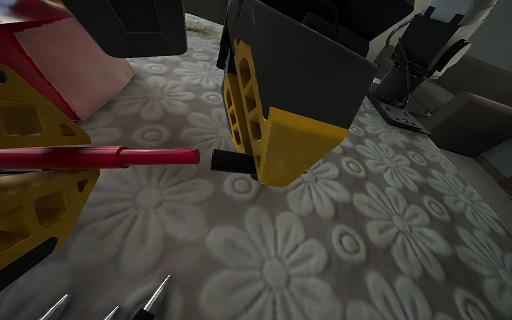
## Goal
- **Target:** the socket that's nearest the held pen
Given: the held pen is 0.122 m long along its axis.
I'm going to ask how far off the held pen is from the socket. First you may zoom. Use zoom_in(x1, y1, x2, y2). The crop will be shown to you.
zoom_in(120, 90, 230, 200)
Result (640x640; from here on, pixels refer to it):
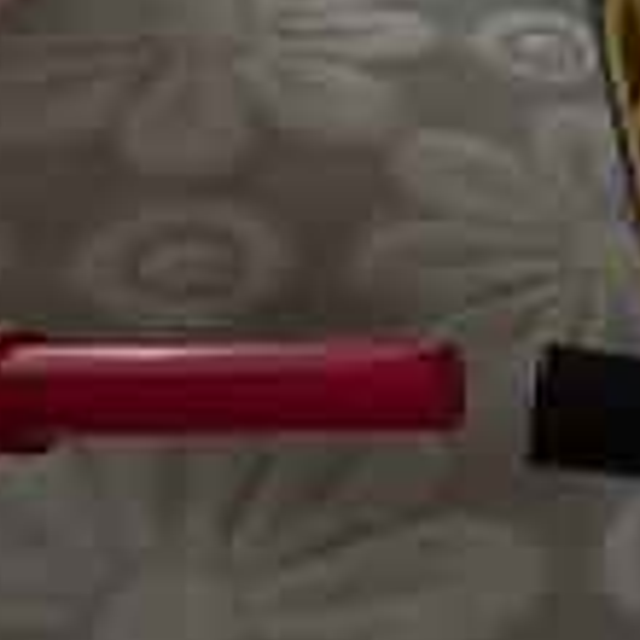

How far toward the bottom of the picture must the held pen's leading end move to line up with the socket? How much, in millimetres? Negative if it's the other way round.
0

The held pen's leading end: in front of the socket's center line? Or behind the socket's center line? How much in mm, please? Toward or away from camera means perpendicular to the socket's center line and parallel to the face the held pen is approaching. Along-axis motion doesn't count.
Unclear from this view: probably between 20 mm in front and 7 mm behind. A closer look or another angle would help.

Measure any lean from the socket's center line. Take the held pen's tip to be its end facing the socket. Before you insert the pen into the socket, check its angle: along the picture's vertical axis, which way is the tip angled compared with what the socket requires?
Up

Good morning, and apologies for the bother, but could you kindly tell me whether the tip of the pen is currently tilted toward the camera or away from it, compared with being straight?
Toward

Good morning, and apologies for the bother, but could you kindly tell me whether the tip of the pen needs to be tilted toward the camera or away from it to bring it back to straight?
Away
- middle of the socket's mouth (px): (535,404)
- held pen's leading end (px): (450,387)
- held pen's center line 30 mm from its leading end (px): (89,392)
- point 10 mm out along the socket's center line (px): (405,387)
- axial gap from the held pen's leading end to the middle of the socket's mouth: 7 mm
